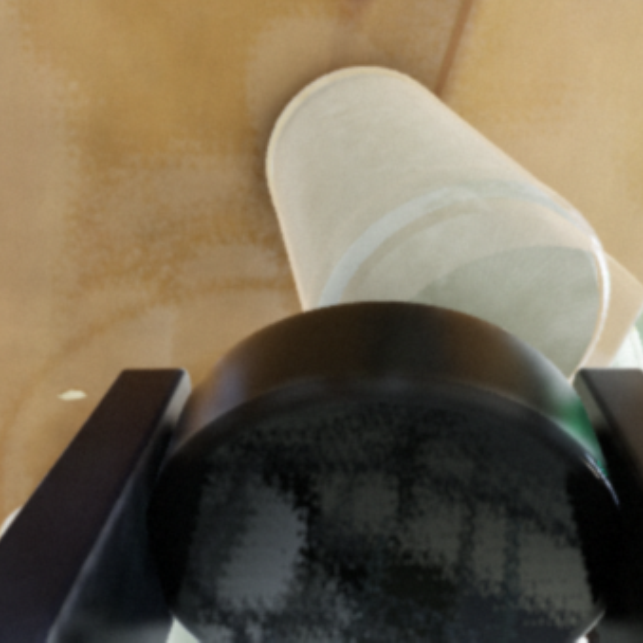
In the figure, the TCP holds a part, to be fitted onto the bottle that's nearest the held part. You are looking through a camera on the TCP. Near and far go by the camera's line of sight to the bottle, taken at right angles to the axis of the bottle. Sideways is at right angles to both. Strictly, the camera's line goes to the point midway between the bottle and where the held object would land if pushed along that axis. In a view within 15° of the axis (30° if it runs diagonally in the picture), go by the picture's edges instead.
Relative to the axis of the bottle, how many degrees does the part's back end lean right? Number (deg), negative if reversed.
-13

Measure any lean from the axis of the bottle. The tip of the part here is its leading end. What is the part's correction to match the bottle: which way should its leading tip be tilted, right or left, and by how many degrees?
Left, 13 degrees
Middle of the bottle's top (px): (472, 337)
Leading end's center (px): (382, 477)
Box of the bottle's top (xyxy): [339, 211, 596, 441]
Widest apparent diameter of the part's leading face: 420 px
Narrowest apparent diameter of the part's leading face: 306 px
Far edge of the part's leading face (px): (448, 600)
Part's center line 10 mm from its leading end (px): (382, 554)
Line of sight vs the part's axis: 45°
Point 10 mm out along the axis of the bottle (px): (500, 380)
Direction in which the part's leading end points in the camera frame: [0.03, -0.51, 0.86]
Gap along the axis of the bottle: 21.3 mm
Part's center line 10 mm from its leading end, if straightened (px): (406, 551)
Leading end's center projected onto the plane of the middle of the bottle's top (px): (345, 364)
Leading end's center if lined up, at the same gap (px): (538, 440)
